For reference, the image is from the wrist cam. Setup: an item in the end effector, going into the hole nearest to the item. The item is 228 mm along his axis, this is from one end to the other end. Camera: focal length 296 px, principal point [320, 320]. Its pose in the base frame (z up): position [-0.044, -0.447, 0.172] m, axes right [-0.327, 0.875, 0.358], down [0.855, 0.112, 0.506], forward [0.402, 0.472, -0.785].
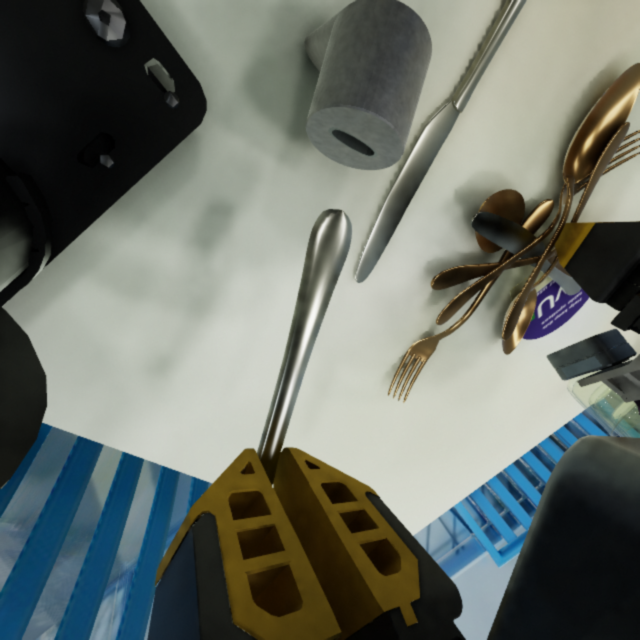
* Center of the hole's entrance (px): [353, 143]
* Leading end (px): [339, 210]
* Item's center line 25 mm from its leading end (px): [321, 274]
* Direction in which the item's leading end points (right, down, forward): [0.27, -0.96, -0.02]
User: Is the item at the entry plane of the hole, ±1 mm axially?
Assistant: No
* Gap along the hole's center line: 28.0 mm
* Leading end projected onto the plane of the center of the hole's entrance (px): [359, 138]
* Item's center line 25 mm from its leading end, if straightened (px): [321, 274]
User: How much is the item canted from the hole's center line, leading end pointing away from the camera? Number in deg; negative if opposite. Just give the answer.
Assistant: +1
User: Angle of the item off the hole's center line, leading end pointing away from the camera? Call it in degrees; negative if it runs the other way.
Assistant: +1
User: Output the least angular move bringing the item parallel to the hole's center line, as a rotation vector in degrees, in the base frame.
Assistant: [0, 1, 0]
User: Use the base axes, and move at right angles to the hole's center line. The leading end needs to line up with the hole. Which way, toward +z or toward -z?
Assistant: -z
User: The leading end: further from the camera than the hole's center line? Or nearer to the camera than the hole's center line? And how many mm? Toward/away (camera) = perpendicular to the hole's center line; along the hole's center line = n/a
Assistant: 4.3 mm nearer
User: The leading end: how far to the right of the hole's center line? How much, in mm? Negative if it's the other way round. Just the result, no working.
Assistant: +1.8
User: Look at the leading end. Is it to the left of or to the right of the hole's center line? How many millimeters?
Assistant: 1.8 mm right
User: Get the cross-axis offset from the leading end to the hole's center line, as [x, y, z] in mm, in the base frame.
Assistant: [1.7, 0.3, -4.3]
